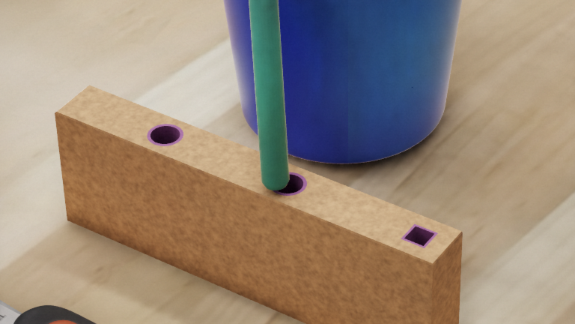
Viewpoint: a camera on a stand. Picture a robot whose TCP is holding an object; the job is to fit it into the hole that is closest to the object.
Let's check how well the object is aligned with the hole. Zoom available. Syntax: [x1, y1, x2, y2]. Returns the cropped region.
[190, 80, 330, 220]
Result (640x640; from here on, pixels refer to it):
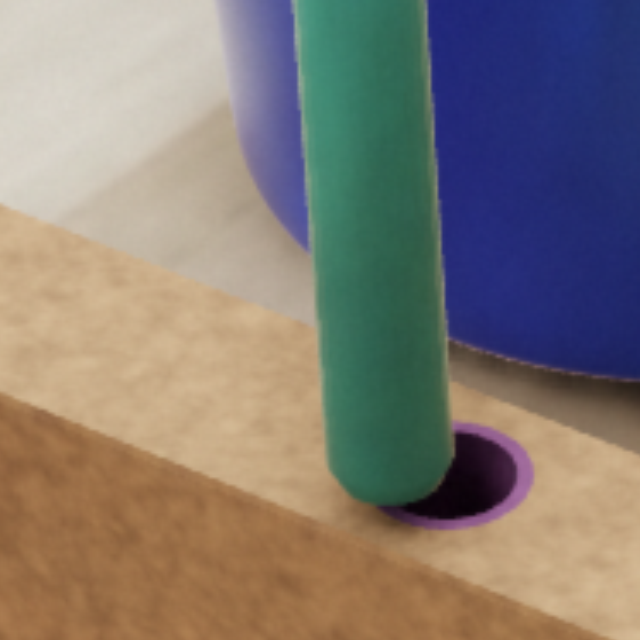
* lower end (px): (391, 482)
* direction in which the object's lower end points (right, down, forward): [0.06, 0.89, 0.45]
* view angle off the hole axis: 51°
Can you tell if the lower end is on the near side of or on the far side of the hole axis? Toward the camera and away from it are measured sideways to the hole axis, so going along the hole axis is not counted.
near side
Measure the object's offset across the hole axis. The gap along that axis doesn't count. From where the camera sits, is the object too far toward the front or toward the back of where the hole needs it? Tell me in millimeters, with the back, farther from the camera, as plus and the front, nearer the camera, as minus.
-1.8 mm
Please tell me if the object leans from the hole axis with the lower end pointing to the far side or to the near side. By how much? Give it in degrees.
near side, 12°
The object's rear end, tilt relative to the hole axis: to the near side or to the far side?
far side
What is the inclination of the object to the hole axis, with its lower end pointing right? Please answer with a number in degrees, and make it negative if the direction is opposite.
2
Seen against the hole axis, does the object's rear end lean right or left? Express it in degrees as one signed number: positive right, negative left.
-2
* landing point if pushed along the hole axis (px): (392, 496)
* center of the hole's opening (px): (447, 475)
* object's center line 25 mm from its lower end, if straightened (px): (379, 130)
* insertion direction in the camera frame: [0.02, 0.79, 0.62]
